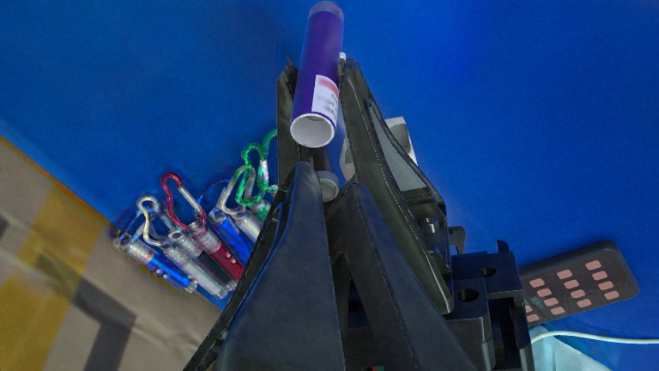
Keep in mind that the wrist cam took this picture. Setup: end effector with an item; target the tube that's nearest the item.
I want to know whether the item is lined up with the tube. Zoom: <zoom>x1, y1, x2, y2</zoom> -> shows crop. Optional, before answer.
<zoom>240, 110, 370, 240</zoom>
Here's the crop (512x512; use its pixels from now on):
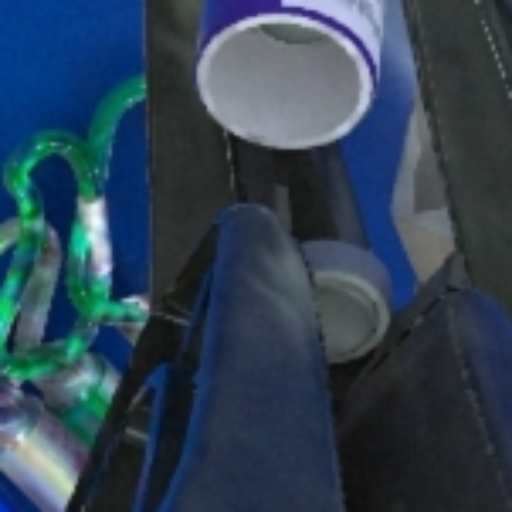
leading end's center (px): [325, 287]
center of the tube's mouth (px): [284, 82]
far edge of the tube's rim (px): [279, 140]
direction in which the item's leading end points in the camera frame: [-0.01, -0.68, 0.74]
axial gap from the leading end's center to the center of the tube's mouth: 16.7 mm
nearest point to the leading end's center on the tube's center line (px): [267, 249]
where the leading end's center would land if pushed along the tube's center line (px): [338, 119]

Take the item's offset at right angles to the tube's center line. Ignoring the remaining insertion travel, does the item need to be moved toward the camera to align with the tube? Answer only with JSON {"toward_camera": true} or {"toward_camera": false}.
{"toward_camera": true}
